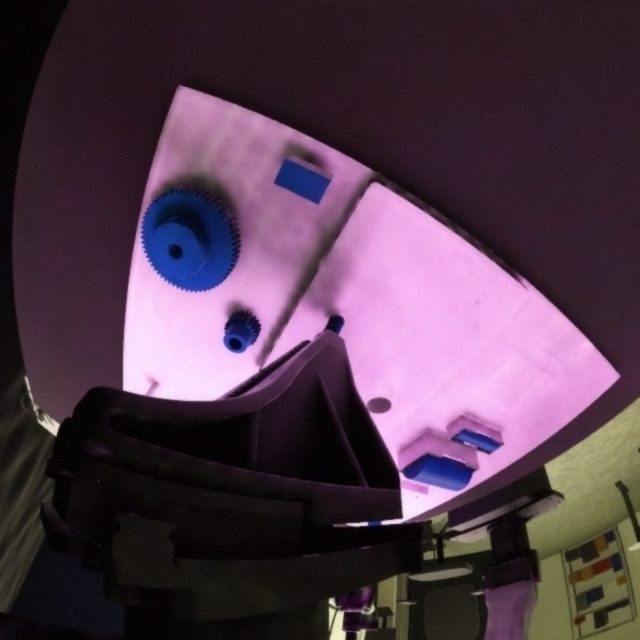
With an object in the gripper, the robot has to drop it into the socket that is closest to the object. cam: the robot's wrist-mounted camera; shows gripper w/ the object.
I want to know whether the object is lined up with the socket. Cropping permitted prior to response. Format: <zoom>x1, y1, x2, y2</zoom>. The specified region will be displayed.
<zoom>280, 270, 380, 370</zoom>
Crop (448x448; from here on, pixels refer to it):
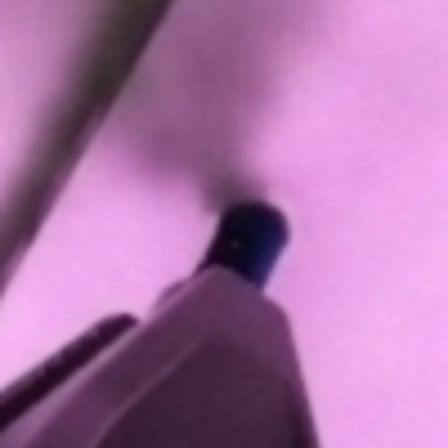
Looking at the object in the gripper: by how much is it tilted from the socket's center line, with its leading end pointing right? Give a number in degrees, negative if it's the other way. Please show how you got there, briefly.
Leading end at (252, 233)
10 mm back along its center line: (231, 276)
If it were straight, that would be at (245, 282)
The difference has a component of 14.7 px left
At about 8.63 px/mm, that's 14.7 / 8.63 = 1.7 mm
Its rear end leans asin(1.7 / 10) = 10° that way, so its leading end points right
Answer: +10
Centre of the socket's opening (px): (253, 231)
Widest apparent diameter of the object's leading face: 67 px
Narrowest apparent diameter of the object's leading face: 56 px
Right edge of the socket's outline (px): (289, 236)
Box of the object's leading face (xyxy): [220, 204, 284, 262]
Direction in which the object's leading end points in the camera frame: [0.29, -0.49, 0.83]
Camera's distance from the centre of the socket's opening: 17.2 cm
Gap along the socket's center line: 0.9 mm
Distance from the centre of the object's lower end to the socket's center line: 0.2 mm
